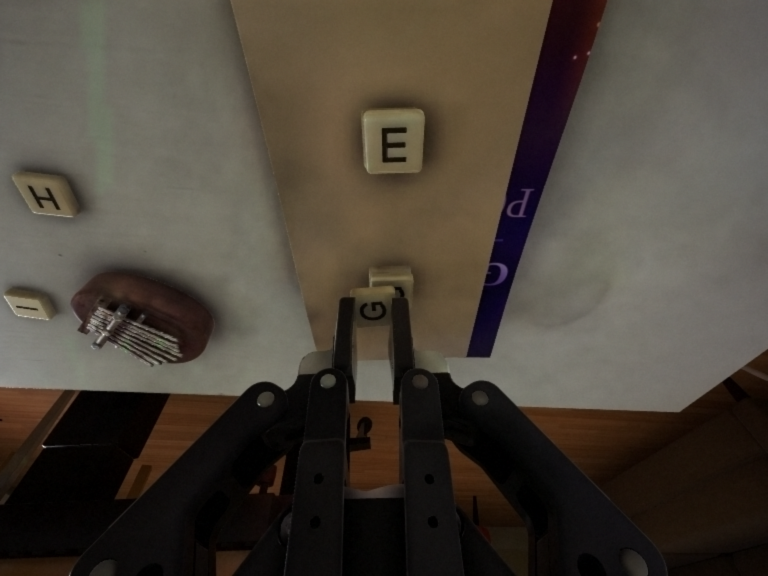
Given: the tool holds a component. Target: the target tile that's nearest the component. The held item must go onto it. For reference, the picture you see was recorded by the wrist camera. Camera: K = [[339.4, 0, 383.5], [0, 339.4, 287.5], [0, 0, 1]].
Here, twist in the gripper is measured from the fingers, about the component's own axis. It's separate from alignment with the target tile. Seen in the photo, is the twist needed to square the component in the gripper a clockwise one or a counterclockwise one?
It's a clockwise twist.

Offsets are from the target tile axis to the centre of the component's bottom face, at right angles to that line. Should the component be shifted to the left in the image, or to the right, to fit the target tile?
It should be shifted to the right.

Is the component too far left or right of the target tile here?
left

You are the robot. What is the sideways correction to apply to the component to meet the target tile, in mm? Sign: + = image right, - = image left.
+8 mm

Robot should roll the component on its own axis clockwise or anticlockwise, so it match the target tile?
clockwise

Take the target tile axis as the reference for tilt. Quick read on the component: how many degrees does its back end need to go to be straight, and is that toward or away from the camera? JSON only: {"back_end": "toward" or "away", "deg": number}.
{"back_end": "away", "deg": 6}
